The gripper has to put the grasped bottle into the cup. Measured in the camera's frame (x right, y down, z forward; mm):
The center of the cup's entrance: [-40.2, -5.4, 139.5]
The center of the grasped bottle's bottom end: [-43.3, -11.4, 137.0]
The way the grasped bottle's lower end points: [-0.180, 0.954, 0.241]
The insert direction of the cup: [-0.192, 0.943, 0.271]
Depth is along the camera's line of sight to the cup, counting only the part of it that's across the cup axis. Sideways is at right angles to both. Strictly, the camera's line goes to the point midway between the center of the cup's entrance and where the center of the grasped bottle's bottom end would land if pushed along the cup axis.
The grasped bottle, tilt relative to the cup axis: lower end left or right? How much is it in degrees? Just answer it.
0°

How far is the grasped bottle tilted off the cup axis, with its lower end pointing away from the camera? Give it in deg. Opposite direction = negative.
-2

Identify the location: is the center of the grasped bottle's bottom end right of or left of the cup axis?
Left
